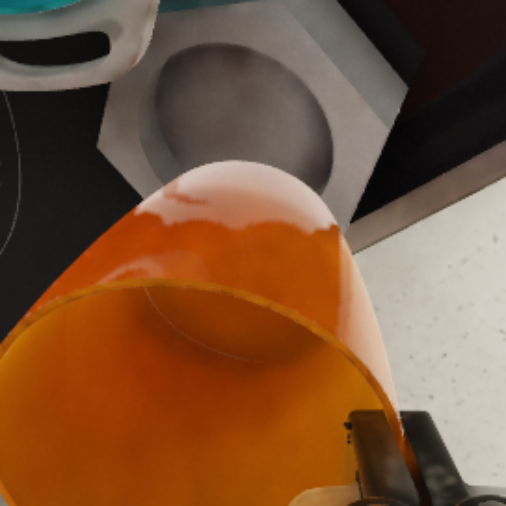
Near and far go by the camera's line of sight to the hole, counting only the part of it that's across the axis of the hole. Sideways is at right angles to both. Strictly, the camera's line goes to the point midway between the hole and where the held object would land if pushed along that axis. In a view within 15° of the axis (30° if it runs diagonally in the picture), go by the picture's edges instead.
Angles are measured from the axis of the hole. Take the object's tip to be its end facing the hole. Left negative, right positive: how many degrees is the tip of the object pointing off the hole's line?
-7°

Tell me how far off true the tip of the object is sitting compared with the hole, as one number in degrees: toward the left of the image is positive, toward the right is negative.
7°

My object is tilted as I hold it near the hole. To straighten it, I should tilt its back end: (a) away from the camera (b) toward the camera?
a

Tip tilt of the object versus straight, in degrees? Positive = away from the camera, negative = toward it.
+12°

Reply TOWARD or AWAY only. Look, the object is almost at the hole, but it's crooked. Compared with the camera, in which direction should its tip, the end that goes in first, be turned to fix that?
TOWARD

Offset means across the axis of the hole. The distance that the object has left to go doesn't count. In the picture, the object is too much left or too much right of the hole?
Too much right

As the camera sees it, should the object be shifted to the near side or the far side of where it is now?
the near side

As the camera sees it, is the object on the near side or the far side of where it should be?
the far side

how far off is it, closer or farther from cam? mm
farther, 3.9 mm
